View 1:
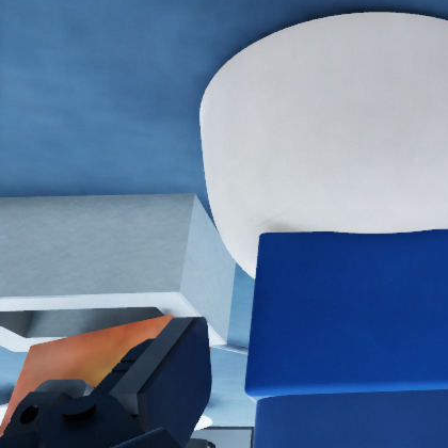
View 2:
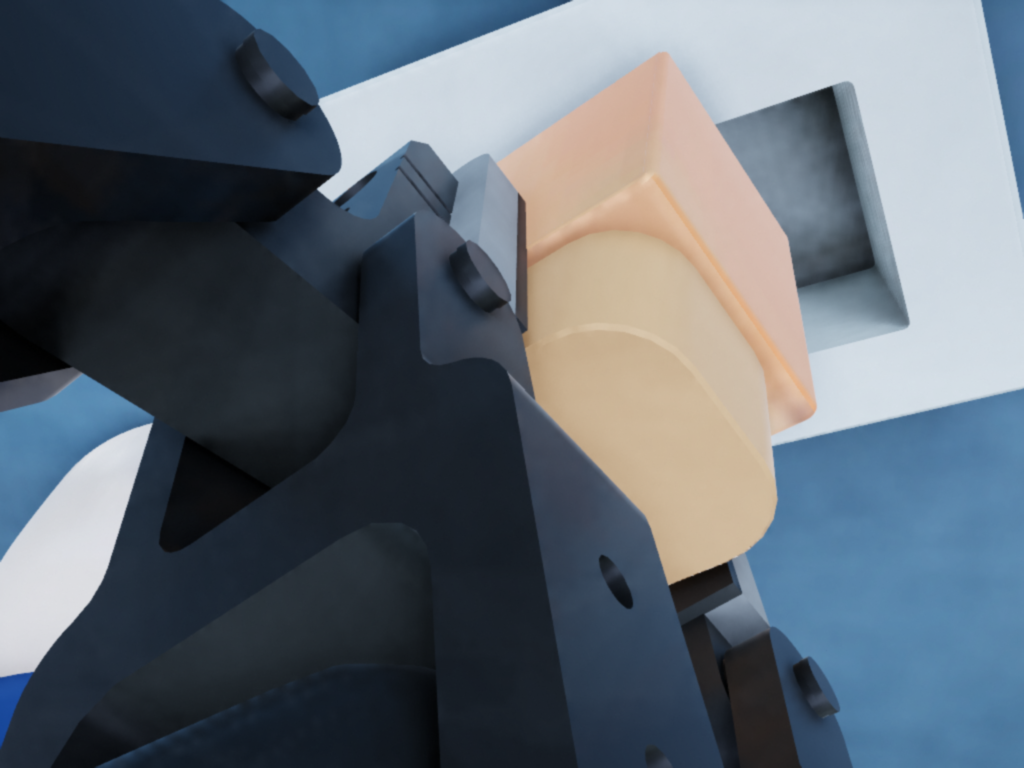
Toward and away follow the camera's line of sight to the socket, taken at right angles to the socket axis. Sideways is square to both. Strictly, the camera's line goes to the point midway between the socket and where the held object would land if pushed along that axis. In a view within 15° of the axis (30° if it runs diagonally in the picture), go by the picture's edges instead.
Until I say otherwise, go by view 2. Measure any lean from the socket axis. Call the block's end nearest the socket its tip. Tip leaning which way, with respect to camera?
Toward the camera.

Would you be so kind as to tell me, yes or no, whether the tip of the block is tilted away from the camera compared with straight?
No

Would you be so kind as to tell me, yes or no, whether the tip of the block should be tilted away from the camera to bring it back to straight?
Yes

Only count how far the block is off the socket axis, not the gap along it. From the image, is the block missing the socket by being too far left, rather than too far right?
Yes

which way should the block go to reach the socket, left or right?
right

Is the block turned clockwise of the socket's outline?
No.

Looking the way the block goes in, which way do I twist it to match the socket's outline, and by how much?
Clockwise, 15°

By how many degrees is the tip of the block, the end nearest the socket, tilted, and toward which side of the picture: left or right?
7° to the left
